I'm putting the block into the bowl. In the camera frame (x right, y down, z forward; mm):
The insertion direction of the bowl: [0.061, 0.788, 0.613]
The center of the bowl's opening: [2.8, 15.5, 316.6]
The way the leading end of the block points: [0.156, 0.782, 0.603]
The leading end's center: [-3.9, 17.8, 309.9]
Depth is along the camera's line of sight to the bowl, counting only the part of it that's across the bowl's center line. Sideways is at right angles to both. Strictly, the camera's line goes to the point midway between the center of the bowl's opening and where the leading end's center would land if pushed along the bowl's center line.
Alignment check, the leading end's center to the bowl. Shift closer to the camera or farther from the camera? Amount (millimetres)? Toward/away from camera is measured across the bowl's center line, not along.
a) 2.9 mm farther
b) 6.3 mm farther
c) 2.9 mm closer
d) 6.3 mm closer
b
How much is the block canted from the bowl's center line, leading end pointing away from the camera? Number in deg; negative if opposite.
-1
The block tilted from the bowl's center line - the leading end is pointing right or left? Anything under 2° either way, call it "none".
right
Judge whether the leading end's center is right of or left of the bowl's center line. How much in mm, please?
left, 6.9 mm
